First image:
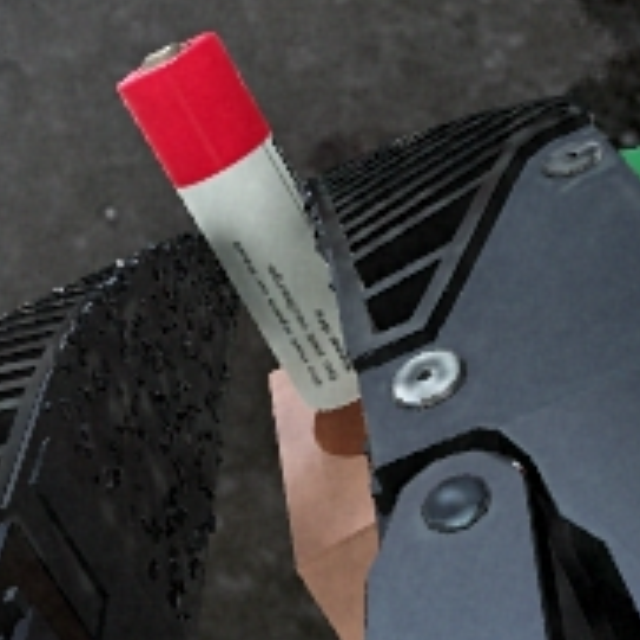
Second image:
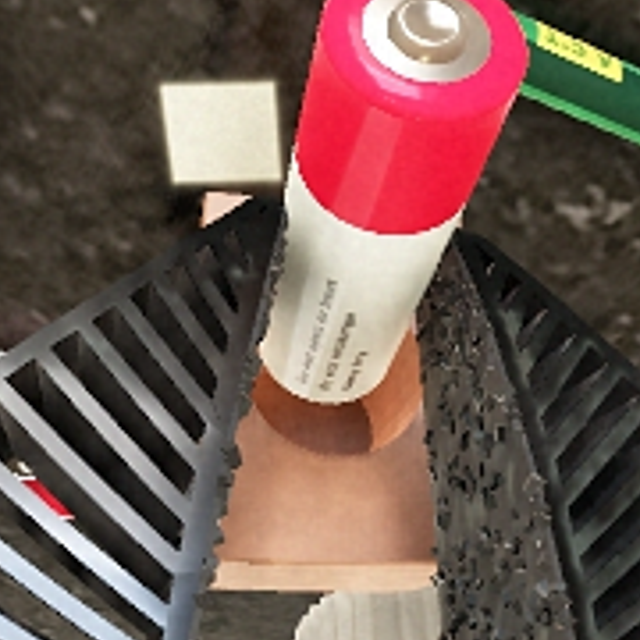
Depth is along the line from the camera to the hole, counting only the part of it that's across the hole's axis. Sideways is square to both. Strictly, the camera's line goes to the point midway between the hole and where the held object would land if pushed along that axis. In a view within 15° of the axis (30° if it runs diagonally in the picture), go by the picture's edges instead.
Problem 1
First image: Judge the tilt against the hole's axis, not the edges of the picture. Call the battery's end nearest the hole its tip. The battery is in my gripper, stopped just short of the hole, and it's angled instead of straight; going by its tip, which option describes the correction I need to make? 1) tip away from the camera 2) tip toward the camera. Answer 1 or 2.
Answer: 1

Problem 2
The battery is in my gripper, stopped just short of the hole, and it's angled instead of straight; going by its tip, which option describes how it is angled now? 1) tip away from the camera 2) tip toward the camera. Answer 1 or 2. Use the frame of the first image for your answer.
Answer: 2

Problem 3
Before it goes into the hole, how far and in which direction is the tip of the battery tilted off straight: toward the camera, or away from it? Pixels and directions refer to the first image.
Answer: 6° toward the camera

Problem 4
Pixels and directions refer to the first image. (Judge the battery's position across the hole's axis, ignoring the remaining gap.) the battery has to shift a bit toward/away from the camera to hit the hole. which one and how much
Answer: toward, 1.7 mm

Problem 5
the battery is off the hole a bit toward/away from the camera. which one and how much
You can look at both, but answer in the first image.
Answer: away, 1.7 mm

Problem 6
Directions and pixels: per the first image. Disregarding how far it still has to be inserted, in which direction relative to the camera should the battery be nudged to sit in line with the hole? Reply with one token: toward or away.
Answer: toward

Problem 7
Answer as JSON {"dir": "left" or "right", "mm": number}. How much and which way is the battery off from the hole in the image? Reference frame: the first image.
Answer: {"dir": "left", "mm": 1.6}

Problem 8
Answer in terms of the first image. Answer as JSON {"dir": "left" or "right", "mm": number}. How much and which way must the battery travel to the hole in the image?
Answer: {"dir": "right", "mm": 1.6}

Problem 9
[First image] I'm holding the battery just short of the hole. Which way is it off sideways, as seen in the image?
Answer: Left.
